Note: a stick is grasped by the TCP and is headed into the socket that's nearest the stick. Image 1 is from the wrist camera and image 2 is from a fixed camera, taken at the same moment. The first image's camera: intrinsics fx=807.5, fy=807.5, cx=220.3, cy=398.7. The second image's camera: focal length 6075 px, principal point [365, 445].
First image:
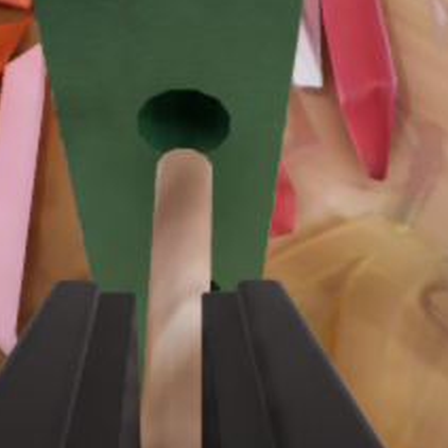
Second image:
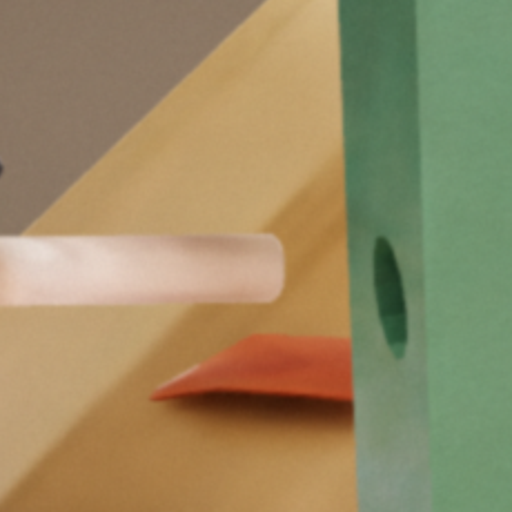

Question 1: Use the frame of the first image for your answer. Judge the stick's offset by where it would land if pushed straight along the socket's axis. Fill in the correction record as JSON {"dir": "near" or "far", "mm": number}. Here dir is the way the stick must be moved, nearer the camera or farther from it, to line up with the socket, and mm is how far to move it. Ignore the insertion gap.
{"dir": "far", "mm": 5.5}

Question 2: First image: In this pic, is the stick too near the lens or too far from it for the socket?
Too near

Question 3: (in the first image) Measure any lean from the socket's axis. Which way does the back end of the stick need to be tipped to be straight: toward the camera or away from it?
The back end needs to be tipped away from the camera.

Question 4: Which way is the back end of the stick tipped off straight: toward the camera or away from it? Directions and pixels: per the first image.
The back end is tipped toward the camera.

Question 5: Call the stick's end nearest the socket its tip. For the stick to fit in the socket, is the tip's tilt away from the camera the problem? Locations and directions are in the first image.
Yes
